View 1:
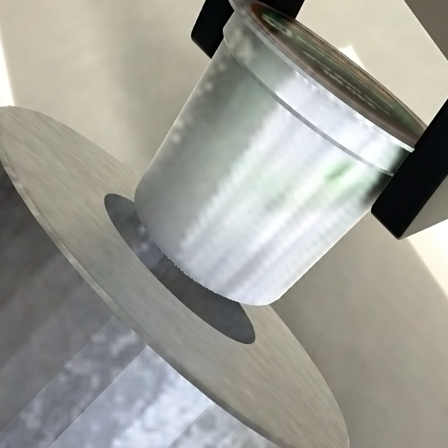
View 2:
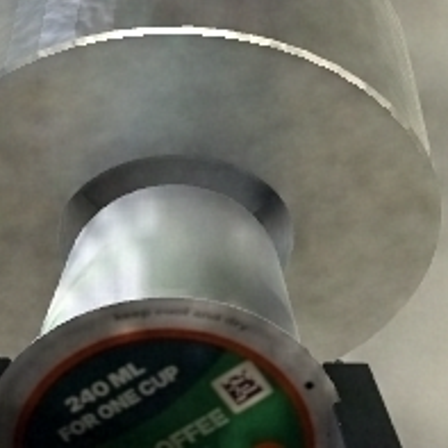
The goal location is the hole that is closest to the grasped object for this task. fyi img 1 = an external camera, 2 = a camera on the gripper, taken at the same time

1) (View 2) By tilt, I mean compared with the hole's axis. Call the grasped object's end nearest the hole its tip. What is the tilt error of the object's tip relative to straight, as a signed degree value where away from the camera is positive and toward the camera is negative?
+16°
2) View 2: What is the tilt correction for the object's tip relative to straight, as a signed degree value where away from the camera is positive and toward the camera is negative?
-16°
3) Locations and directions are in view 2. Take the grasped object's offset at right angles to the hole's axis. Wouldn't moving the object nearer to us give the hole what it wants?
Yes
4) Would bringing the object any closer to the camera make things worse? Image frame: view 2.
No
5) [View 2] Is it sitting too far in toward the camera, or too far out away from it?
Too far out away from it
